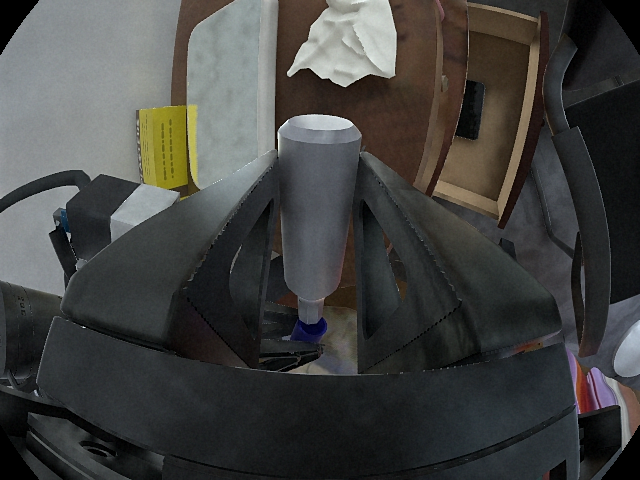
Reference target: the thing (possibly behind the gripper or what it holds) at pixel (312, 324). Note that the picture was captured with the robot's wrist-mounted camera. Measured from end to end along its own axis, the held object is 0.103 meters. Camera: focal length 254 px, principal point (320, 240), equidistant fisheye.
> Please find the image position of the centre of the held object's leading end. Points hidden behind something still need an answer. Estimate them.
(310, 314)

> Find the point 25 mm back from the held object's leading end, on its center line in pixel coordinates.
(311, 286)

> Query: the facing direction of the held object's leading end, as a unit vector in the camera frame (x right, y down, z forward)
[-0.05, 0.76, 0.65]

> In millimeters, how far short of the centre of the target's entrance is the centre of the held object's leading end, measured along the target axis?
6 mm

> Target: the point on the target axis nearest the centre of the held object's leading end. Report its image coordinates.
(315, 318)

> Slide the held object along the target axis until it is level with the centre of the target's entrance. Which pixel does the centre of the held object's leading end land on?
(307, 320)

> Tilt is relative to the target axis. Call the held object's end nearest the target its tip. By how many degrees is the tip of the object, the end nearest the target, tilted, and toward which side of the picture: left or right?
12° to the right

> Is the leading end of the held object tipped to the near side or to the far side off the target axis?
far side

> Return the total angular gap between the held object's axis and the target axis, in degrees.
15
